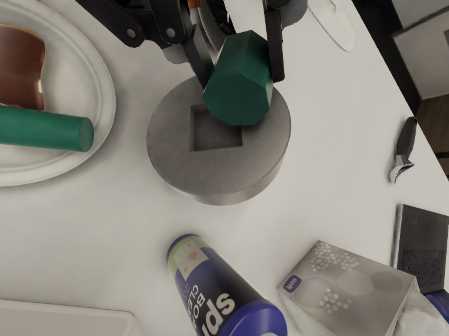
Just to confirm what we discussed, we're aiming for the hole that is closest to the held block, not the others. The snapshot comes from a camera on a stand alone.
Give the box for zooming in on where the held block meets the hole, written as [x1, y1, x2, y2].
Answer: [170, 0, 400, 230]
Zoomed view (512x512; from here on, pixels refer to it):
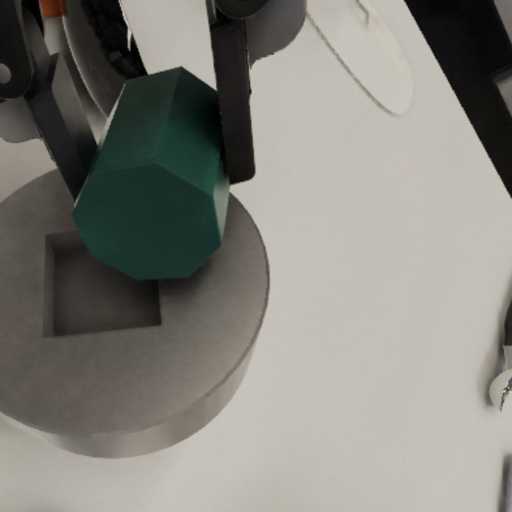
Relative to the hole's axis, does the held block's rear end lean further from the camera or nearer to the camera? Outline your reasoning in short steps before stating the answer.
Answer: If it were straight, the held block would be seen about 39° from end-on
It's seen about 51° from end-on
Its rear end leans 51 - 39 = 12° further from the camera, so its leading end points nearer to the camera
So: further
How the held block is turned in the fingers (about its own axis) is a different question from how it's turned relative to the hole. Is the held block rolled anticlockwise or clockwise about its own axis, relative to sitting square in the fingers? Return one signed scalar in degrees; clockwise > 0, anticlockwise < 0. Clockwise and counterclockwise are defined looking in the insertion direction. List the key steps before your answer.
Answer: Across its leading end, its midline runs from (145, 234) to (201, 228)
Square in the fingers, that would run from (145, 238) to (202, 224)
So it's rolled about 11° clockwise
So: 11
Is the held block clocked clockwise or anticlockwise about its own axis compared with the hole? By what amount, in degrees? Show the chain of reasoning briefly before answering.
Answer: Across its leading end, its midline runs from (145, 234) to (201, 228)
Matched to the hole, that would run from (145, 239) to (201, 224)
So it's rolled about 13° clockwise
So: 13 deg clockwise
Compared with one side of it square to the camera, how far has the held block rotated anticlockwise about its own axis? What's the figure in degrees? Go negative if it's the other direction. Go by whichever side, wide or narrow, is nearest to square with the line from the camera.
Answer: -20
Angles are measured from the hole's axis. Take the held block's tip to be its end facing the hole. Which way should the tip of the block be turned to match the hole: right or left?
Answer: Left
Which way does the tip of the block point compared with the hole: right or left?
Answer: Right
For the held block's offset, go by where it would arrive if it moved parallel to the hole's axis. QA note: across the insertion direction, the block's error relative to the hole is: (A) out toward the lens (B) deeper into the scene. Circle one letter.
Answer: B
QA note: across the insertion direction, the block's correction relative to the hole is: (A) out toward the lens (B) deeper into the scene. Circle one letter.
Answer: A
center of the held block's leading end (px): (172, 231)
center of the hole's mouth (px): (99, 276)
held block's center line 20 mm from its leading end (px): (157, 178)
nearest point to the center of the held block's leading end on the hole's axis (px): (95, 265)
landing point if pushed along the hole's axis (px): (173, 244)
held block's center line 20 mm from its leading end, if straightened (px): (169, 184)
